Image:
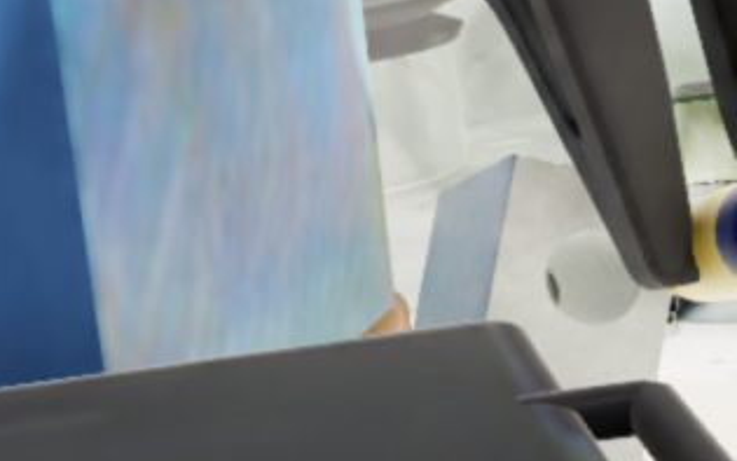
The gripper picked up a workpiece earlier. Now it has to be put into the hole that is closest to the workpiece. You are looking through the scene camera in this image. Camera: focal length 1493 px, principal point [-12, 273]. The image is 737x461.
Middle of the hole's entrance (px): [593, 277]
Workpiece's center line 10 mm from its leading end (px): [722, 246]
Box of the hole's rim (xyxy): [545, 230, 641, 325]
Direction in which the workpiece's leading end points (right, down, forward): [0.28, 0.03, 0.96]
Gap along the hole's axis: 19.9 mm
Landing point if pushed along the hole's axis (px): [620, 271]
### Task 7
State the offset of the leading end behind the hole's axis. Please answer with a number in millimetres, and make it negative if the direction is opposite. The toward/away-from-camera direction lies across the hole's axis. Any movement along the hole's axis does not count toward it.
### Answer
3.1
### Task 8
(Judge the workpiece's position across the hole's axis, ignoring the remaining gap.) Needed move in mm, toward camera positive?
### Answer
3.1 mm
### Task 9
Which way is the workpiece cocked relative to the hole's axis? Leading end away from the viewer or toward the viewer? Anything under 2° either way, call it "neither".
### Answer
Away
